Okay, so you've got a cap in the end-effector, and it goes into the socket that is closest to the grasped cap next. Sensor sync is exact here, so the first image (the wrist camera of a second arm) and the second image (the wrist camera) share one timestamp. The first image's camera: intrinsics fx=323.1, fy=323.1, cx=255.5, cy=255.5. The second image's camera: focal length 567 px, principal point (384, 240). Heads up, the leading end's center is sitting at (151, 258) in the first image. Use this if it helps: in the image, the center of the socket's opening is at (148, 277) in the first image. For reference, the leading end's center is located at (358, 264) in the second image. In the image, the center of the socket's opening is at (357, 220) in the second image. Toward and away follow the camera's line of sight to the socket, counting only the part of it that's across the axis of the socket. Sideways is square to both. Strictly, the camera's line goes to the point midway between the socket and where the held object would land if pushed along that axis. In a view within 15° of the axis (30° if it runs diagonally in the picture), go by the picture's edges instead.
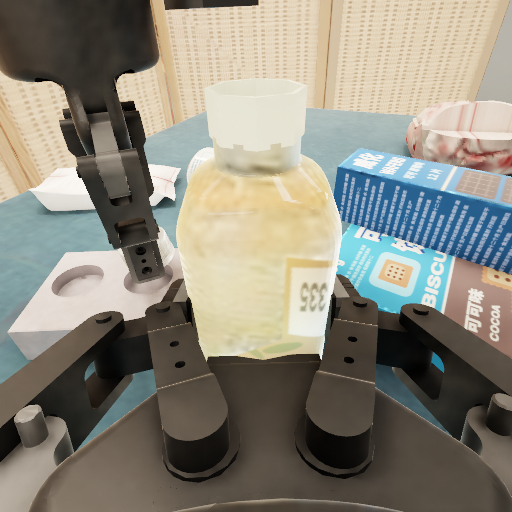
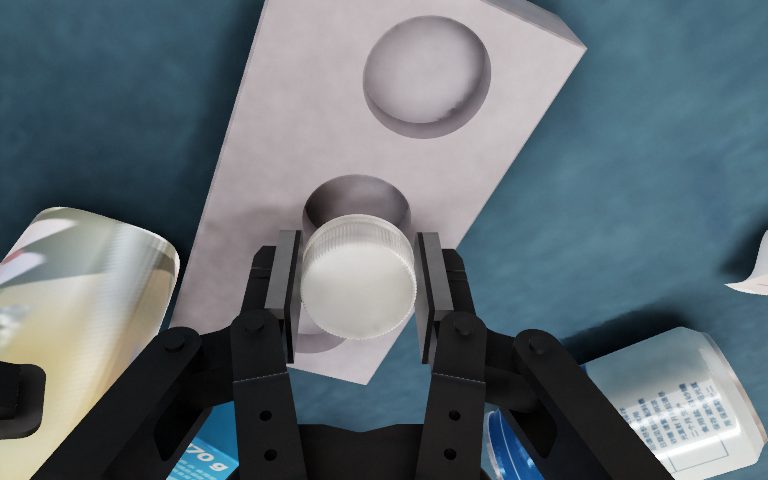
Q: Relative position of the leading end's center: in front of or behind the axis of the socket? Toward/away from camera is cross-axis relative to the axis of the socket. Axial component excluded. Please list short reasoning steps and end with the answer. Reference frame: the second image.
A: The second image: leading end at (358, 264), socket at (357, 220)
The first image: leading end at (151, 258), socket at (148, 277)
Let g be the gap along the axis, d the offset away from the second image's camera, and s the offset to the right in the second image
s ≈ 0.3 mm
In the second image it looks 14.4 mm out along the axis: 0.6 g + 0.8 d = 14.4
In the first image it looks 13.2 mm out along the axis: 0.79 g - 0.01 d + 0.61 s = 13.2
Solving: g = 16.5 mm, d = 5.6 mm
Final answer: behind
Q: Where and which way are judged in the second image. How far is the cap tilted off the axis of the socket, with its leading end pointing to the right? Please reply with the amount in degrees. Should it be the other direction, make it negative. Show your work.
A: Leading end at (358, 264)
10 mm back along its center line: (358, 280)
If it were straight, that would be at (358, 285)
The difference has a component of 0.2 px to the right
At about 3.18 px/mm, that's 0.2 / 3.18 = 0.1 mm
Its rear end leans asin(0.1 / 10) = 1° that way, so its leading end points to the left
Final answer: -1
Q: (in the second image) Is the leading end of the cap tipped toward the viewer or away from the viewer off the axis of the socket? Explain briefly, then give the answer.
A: If it were straight, the cap would be seen about 41° from end-on
It's seen about 30° from end-on
Its rear end leans 41 - 30 = 11° toward the viewer, so its leading end points away from the viewer
Final answer: away
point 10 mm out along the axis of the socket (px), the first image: (145, 267)
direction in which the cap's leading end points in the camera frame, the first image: [0.21, 0.73, 0.65]
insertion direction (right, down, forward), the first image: [0.03, 0.80, 0.60]
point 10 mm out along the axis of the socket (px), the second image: (357, 238)
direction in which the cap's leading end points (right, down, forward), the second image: [-0.05, -0.46, 0.89]
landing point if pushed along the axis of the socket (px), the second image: (358, 233)
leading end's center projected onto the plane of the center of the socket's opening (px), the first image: (156, 274)
